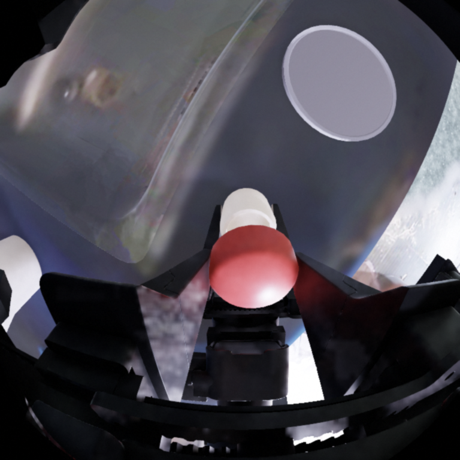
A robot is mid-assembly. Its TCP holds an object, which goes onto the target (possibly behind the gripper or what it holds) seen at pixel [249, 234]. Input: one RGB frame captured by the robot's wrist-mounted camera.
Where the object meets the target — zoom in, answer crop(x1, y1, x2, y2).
crop(160, 160, 310, 310)
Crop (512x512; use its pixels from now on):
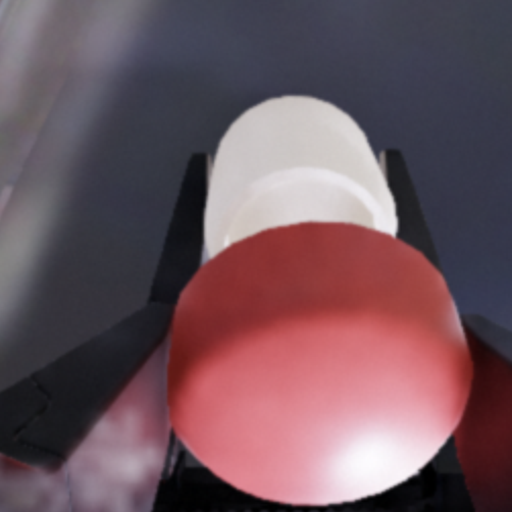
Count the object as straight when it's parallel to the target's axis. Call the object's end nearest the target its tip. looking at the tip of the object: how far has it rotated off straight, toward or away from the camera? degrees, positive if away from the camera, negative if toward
-14°
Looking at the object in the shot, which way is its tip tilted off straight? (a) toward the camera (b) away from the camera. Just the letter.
a
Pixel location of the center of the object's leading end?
(314,341)
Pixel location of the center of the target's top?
(304,255)
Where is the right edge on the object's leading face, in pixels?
(456,325)
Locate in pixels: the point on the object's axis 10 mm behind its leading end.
(318,390)
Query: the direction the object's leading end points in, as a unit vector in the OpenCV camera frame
[0.02, -0.56, 0.83]
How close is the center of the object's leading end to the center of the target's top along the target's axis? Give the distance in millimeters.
34 mm
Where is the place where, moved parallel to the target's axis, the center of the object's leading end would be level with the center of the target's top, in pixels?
(305,256)
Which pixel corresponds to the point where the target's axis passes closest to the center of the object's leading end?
(313,340)
